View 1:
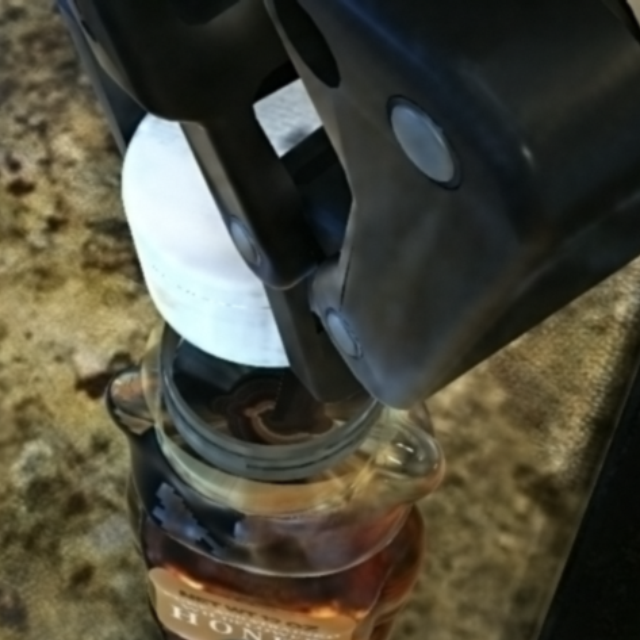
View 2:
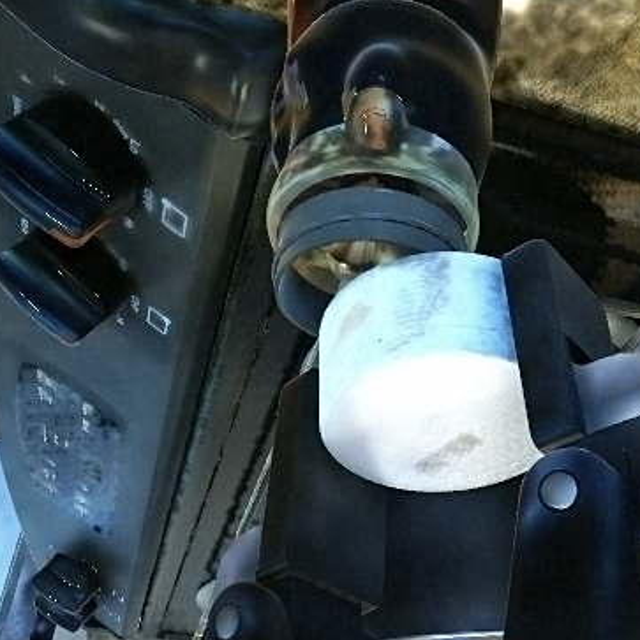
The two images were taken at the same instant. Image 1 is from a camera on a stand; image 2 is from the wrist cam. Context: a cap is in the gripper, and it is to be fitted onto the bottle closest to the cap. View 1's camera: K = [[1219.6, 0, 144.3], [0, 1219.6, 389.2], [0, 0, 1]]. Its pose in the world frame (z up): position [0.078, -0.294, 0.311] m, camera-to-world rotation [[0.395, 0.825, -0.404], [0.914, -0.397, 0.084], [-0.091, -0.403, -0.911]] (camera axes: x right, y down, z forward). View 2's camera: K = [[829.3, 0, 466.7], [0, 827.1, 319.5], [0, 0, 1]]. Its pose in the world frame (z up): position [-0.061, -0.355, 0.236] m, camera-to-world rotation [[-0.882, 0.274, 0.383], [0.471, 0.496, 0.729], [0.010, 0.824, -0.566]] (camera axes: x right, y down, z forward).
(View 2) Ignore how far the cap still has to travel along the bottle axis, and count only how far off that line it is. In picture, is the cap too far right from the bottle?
Yes

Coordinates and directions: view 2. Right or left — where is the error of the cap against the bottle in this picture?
Right

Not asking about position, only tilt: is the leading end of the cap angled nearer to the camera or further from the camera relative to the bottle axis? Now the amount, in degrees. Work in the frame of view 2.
6.9° further

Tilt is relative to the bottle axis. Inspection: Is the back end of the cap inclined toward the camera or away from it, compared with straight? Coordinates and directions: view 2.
The back end is inclined 6.9° toward the camera.

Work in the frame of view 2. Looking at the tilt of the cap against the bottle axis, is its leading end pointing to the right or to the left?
left

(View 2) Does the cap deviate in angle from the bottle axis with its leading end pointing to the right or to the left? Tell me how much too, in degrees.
3.3° left
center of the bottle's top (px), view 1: (274, 344)
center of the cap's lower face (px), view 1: (283, 243)
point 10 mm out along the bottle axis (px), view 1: (275, 313)
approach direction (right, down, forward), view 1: [0.09, 0.40, 0.91]
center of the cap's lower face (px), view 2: (441, 336)
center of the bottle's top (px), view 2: (370, 299)
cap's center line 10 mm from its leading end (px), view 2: (444, 383)
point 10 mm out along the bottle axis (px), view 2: (366, 347)
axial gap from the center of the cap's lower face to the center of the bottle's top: 8 mm
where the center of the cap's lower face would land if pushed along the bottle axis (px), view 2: (441, 300)
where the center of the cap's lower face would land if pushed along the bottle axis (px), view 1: (282, 269)

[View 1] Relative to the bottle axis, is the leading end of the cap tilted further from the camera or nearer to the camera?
nearer

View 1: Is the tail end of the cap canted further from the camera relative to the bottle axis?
yes

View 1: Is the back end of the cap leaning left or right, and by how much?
Left, 6.5°
